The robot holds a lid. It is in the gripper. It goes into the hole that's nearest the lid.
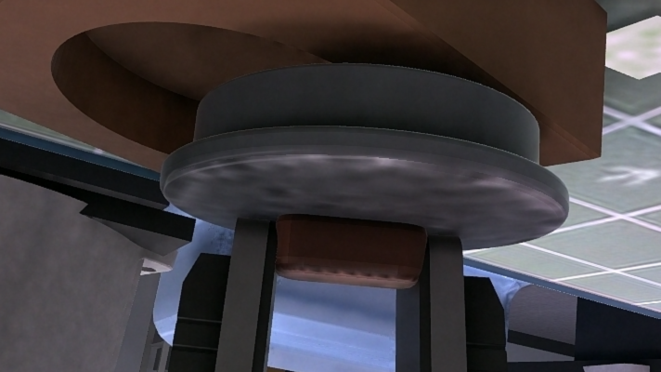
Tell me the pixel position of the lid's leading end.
[364, 131]
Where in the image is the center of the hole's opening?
[227, 114]
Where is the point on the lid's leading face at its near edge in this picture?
[397, 64]
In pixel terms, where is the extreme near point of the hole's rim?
[224, 28]
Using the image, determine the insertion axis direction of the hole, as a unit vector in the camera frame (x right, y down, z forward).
[0.15, -0.94, 0.29]
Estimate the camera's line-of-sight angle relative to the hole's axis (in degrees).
68
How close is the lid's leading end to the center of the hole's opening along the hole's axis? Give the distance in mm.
5.2 mm
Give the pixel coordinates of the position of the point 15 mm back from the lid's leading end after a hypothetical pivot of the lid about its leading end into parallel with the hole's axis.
[351, 223]
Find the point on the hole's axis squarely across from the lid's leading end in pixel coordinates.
[221, 141]
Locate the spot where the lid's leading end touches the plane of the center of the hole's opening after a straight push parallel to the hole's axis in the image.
[369, 100]
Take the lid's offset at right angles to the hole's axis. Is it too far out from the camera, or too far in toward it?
Too far in toward the camera, 15.9 mm.
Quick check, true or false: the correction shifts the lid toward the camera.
False
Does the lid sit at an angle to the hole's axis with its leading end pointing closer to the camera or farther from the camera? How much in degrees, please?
3 degrees closer
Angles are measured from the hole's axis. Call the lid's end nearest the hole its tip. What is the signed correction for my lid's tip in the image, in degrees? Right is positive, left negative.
4°
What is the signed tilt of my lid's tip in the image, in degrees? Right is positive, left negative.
-4°
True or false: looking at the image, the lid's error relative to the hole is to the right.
True
